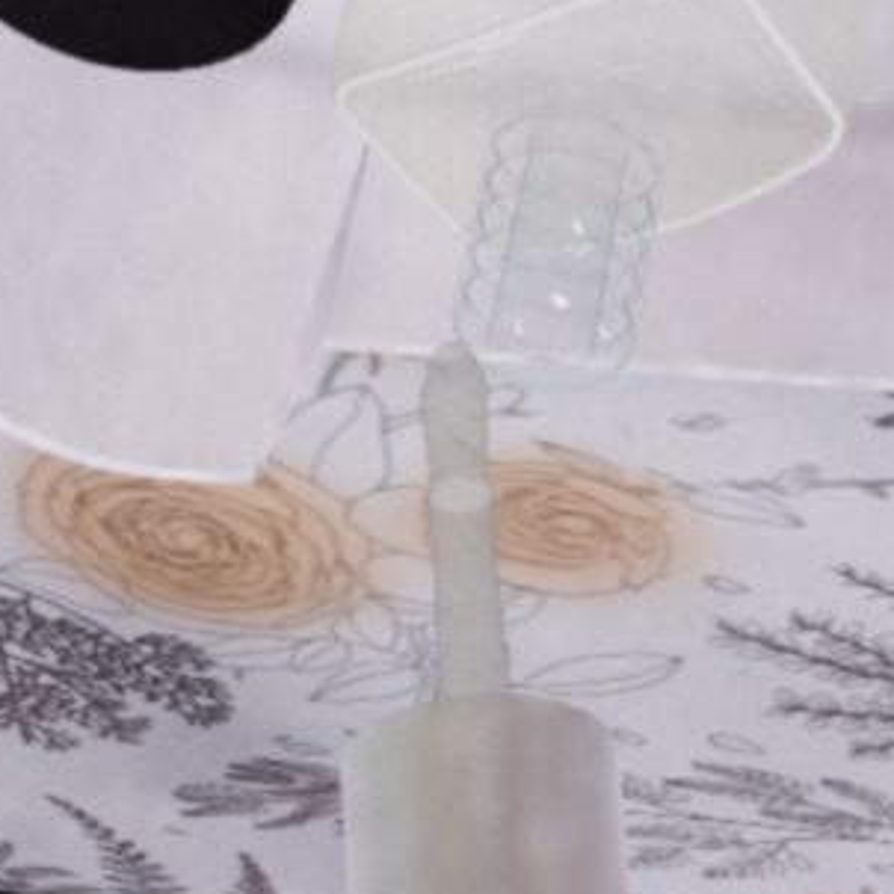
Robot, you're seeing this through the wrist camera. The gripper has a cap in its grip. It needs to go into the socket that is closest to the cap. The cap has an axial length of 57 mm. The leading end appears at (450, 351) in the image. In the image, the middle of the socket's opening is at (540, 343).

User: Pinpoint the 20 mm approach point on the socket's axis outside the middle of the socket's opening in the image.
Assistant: (484, 628)

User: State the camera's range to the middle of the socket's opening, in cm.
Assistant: 16.5 cm

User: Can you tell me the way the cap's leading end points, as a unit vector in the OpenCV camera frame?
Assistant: [-0.08, -0.93, 0.35]

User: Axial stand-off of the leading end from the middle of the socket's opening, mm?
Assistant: 4 mm

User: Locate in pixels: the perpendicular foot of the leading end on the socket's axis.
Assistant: (528, 402)

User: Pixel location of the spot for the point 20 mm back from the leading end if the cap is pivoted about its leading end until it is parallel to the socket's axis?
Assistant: (388, 646)

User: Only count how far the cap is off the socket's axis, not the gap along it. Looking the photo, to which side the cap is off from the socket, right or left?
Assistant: Left

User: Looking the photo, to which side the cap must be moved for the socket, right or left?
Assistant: Right

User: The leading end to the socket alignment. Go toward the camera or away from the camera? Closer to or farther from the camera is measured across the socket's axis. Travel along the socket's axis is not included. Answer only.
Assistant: away

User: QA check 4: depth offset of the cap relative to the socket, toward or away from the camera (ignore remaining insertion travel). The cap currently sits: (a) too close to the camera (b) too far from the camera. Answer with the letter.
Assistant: a

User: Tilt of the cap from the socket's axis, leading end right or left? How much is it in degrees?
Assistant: left, 13.4°

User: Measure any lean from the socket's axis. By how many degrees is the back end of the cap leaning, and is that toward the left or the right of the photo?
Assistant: 13.4°, toward the right.
